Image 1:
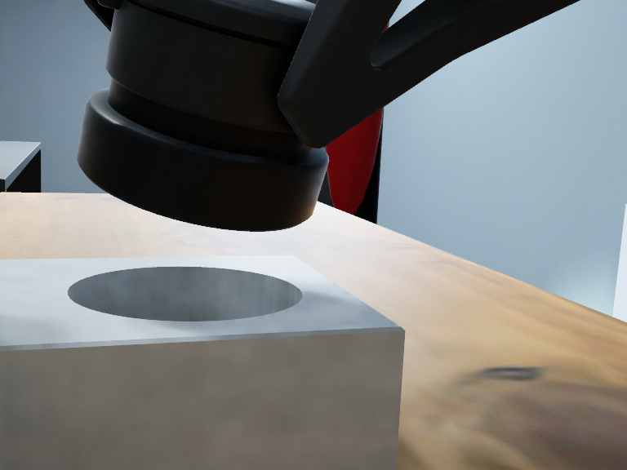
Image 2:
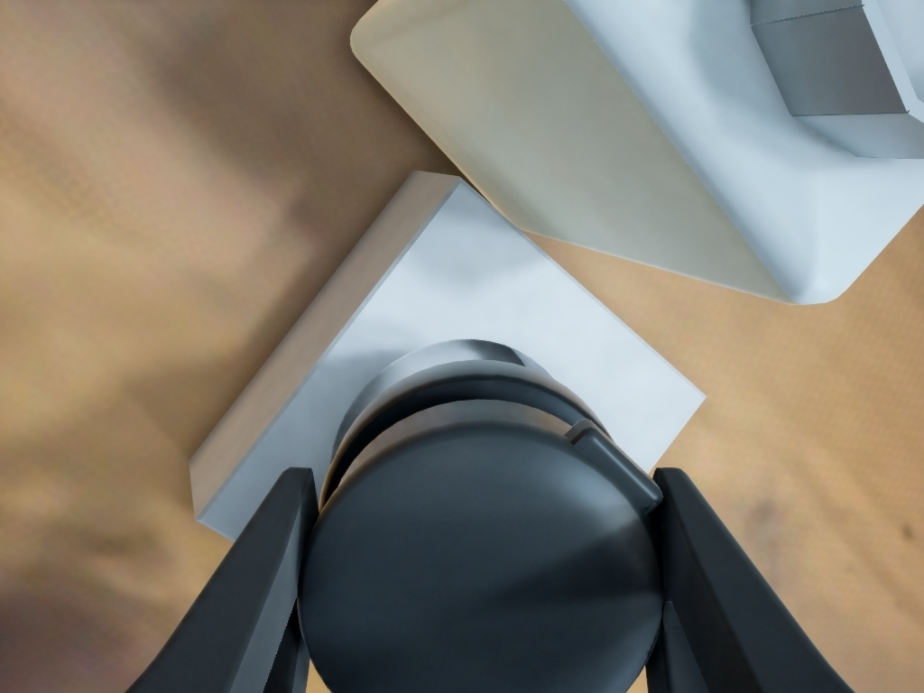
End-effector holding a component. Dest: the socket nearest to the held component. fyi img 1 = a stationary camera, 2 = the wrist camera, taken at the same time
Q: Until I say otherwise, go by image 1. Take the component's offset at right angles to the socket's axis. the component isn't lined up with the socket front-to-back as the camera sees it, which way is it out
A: forward, toward the camera

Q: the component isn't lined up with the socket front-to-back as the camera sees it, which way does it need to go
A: back, away from the camera

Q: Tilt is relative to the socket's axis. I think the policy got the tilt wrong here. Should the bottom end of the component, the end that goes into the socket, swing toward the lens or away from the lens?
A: toward

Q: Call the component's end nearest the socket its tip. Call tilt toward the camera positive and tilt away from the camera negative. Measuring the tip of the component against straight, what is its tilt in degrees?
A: -13°

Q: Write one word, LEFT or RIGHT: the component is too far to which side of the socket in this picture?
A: RIGHT

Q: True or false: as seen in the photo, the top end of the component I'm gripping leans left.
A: False

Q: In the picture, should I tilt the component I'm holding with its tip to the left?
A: No

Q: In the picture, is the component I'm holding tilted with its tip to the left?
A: Yes
